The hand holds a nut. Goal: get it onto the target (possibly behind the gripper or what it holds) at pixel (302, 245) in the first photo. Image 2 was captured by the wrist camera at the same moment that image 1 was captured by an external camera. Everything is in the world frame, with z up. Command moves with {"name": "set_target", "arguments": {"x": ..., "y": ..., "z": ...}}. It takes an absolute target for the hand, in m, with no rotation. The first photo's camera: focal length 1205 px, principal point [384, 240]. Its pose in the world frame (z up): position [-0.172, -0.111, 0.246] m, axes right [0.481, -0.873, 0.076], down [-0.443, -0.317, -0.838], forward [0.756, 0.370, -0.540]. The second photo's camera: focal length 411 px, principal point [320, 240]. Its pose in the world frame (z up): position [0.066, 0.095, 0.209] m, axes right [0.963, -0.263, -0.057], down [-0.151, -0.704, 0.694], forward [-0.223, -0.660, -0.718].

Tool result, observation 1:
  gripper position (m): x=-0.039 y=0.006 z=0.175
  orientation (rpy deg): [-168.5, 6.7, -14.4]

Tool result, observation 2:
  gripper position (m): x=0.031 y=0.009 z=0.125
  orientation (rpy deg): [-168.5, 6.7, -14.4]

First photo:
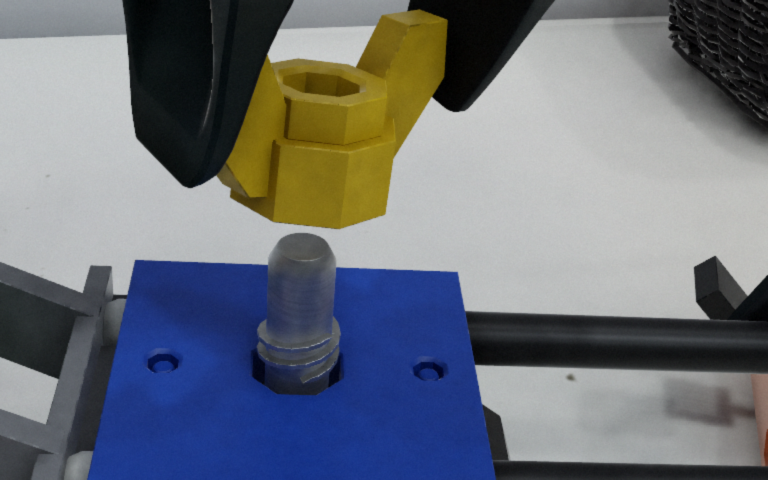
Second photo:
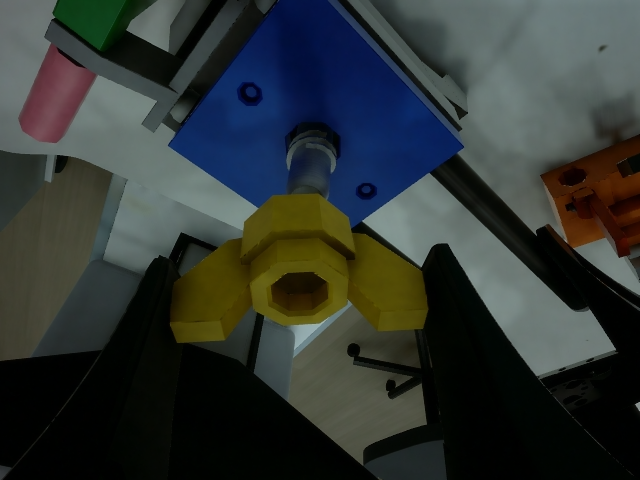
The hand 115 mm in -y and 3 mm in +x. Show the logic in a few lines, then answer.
Now at x=0.031 y=0.009 z=0.125
Move by x=0.003 y=-0.115 z=0.000
x: 0.031 + 0.003 = 0.034
y: 0.009 - 0.115 = -0.106
z: 0.125 + 0.000 = 0.125
Answer: {"name": "set_target", "arguments": {"x": 0.034, "y": -0.106, "z": 0.125}}
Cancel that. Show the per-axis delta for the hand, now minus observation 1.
x=0.070 y=0.003 z=-0.050
